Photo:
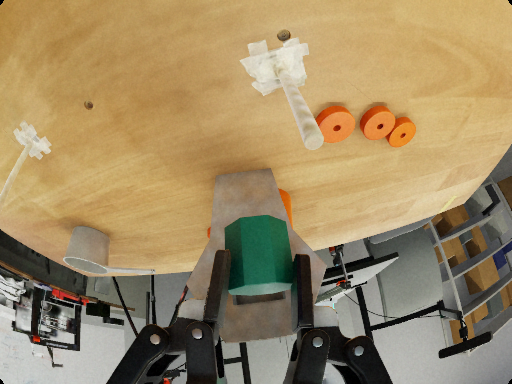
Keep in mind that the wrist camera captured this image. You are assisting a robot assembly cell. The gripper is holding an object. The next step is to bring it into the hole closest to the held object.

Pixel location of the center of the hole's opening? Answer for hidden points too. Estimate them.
(256, 277)

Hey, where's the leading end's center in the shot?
(259, 266)

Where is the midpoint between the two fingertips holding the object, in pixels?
(262, 259)

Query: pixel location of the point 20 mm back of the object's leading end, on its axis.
(258, 258)

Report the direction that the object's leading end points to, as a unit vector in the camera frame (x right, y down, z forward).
[0.06, 0.57, 0.82]

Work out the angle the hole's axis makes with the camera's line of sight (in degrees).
13

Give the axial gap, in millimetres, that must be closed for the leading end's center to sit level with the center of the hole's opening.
Unclear from nearly end-on: about 19 to 37 mm. A look from the side would help.

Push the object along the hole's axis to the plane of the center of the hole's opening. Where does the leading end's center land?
(261, 276)

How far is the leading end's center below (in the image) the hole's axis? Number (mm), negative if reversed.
-0.8

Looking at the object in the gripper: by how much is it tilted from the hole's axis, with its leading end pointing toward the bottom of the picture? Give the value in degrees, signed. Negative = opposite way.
0

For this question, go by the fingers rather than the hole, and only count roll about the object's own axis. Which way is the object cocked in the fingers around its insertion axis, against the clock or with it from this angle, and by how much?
Against the clock, 9°

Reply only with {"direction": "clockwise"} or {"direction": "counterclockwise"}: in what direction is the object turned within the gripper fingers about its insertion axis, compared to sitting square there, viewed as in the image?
{"direction": "counterclockwise"}

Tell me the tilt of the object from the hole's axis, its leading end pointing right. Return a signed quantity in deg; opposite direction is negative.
0

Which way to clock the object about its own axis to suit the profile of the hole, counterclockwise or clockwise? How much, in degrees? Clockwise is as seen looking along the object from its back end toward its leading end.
2° counterclockwise

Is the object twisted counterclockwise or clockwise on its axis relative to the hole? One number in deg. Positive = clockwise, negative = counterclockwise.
2
